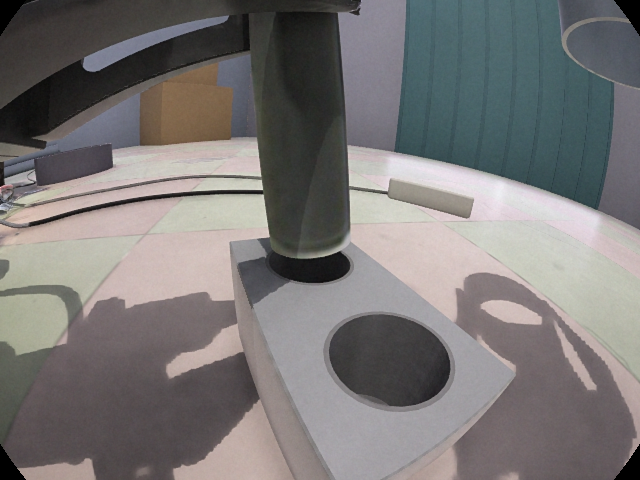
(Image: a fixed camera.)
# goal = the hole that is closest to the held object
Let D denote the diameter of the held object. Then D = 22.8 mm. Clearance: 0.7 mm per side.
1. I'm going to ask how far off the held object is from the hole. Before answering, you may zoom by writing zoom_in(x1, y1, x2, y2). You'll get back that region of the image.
zoom_in(150, 0, 540, 390)
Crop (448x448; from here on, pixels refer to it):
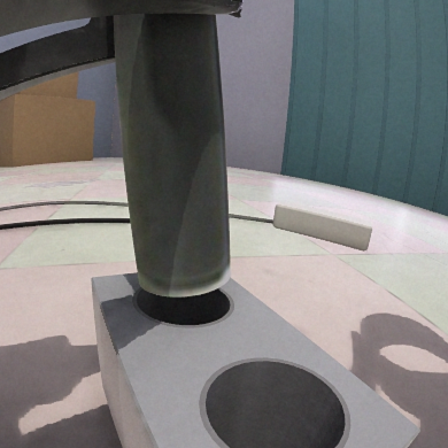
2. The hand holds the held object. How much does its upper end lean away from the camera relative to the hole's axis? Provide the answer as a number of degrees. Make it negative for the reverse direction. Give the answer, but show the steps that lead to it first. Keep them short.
If it were straight, the held object would be seen about 66° from end-on
It's seen about 67° from end-on
Its upper end leans 67 - 66 = 1° away from the camera, so its leading end points towards the camera
Answer: 1
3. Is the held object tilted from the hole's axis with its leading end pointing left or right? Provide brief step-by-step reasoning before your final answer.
Leading end at (184, 276)
50 mm back along its center line: (167, 67)
If it were straight, that would be at (201, 67)
The difference has a component of 33.5 px left
At about 4.56 px/mm, that's 33.5 / 4.56 = 7.3 mm
Its upper end leans asin(7.3 / 50) = 8° that way, so its leading end points right
Answer: Right
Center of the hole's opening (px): (183, 299)
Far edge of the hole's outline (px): (184, 280)
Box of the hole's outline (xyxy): [136, 279, 230, 325]
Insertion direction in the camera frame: [-0.08, 0.91, 0.40]
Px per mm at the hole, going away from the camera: 1.8
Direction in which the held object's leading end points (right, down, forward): [0.07, 0.92, 0.40]
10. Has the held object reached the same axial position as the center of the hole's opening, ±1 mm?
No
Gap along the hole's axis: 6.5 mm
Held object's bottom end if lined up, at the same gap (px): (185, 276)
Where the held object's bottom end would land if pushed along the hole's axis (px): (183, 299)
